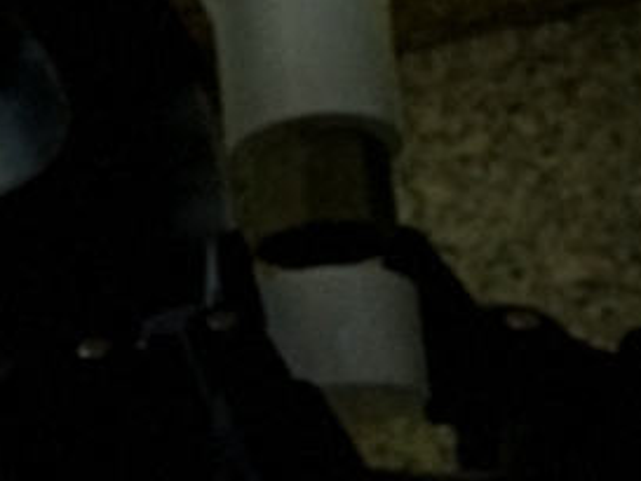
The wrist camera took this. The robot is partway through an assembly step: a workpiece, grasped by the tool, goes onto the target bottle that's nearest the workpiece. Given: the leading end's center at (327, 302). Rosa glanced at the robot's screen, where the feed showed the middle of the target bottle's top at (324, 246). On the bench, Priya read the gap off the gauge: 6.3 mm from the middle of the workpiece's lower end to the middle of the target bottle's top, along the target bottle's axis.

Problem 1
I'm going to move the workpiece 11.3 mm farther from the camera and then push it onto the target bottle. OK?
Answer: Not yet. That move goes the wrong way. Swing the workpiece's back end 4 degrees farther from the camera, pivoting on its leading end. Move the workpiece 11.3 mm closer to the camera. Then slide it straight on.
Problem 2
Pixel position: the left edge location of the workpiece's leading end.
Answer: (242, 310)
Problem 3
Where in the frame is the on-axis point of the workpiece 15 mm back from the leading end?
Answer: (336, 383)
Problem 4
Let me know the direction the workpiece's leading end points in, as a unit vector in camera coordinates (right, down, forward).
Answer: [-0.01, -0.90, 0.43]
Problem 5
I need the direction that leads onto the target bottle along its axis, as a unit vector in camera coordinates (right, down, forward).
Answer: [-0.03, -0.93, 0.36]
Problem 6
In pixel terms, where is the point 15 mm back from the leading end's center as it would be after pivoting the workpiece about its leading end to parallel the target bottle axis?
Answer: (336, 384)
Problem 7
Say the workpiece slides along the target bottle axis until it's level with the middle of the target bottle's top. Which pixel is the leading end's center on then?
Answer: (324, 269)
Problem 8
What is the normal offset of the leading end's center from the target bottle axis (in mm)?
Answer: 11.3 mm
